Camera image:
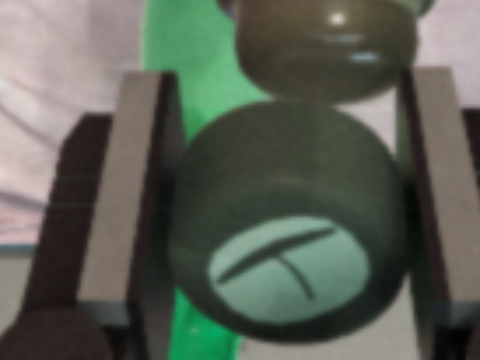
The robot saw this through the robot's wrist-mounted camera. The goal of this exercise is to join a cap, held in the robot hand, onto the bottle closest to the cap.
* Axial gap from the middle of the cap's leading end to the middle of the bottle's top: 13.4 mm
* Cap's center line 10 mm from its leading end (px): (289, 237)
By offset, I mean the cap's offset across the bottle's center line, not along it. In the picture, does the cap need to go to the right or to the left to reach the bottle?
It needs to go to the right.
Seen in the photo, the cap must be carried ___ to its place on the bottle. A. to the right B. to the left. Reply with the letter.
A
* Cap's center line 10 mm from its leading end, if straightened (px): (289, 256)
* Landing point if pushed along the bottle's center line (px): (288, 84)
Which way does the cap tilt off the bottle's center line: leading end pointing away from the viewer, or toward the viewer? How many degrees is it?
27° away
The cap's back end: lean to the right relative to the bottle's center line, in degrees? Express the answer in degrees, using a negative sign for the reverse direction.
1
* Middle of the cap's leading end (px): (289, 178)
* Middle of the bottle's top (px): (326, 84)
